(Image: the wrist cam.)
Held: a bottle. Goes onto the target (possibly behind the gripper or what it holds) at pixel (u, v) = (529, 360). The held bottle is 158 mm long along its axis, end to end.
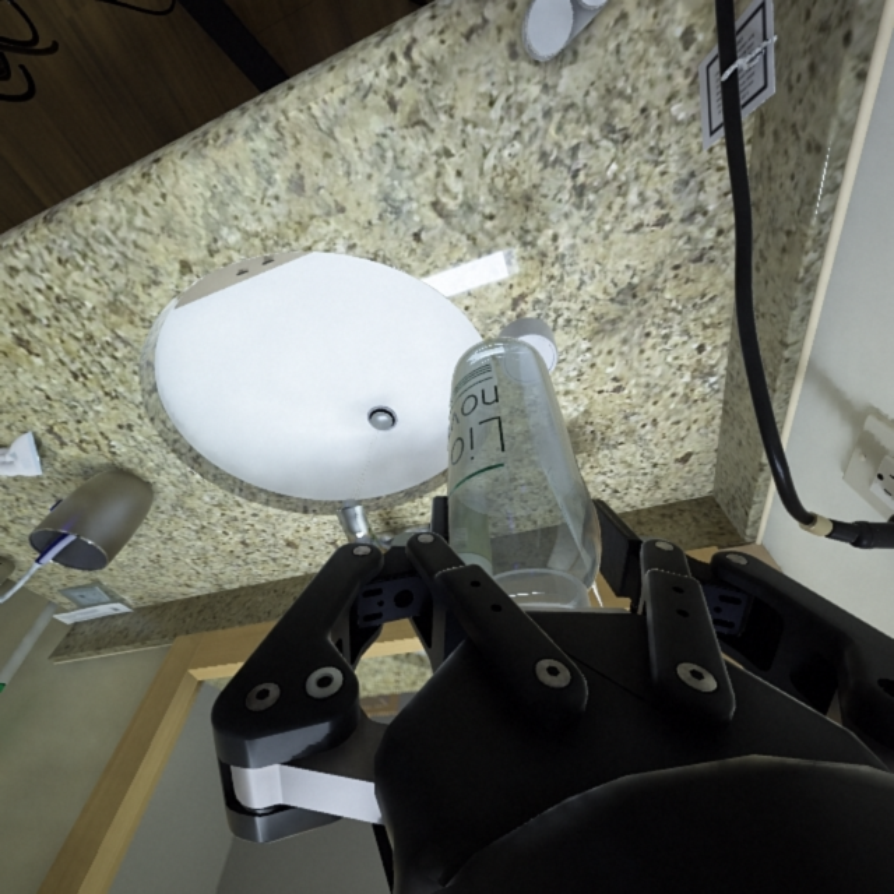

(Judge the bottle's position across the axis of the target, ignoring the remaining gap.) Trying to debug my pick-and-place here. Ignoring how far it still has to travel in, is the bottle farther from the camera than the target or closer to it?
Farther
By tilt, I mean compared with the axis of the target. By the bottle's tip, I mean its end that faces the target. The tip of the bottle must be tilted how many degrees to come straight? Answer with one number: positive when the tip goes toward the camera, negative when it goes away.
-5°
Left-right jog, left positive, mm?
-19.2 mm
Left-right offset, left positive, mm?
19.2 mm
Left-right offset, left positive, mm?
19.2 mm
